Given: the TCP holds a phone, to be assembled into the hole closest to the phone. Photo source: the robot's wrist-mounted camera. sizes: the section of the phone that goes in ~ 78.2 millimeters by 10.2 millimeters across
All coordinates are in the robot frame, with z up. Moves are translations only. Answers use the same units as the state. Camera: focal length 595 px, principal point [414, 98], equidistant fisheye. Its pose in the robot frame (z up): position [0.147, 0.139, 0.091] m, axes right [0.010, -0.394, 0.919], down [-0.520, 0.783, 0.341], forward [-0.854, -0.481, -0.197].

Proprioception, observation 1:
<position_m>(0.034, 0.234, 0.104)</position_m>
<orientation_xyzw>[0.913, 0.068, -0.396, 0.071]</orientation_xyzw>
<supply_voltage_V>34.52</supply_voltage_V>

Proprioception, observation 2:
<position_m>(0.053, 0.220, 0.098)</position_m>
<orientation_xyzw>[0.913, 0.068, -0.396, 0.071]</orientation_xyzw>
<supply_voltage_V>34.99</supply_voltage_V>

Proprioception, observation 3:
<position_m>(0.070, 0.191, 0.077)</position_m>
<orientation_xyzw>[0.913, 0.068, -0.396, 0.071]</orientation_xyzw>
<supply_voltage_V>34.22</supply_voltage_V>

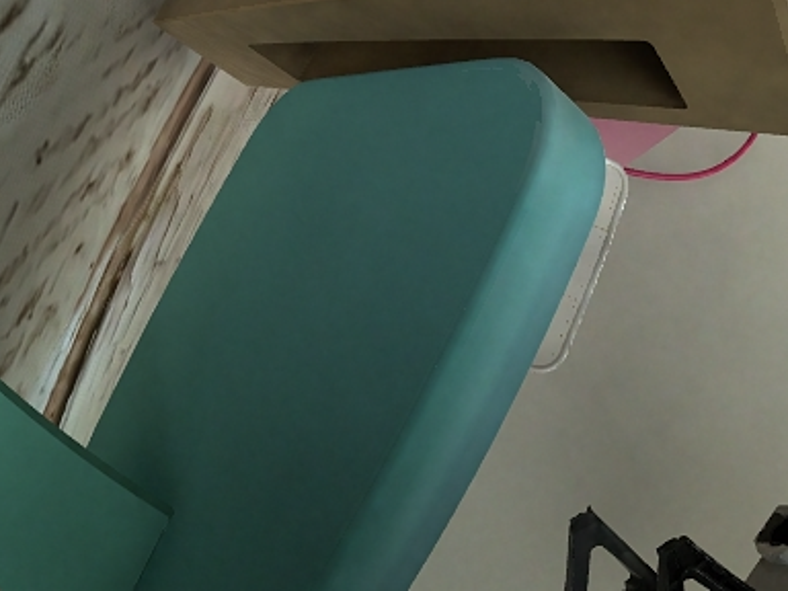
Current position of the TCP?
(0.070, 0.191, 0.077)
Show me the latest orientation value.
[0.913, 0.068, -0.396, 0.071]
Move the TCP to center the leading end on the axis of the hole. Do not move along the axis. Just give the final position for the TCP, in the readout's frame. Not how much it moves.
(0.069, 0.191, 0.077)
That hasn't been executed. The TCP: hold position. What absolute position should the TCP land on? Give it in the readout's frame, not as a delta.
(0.070, 0.191, 0.077)
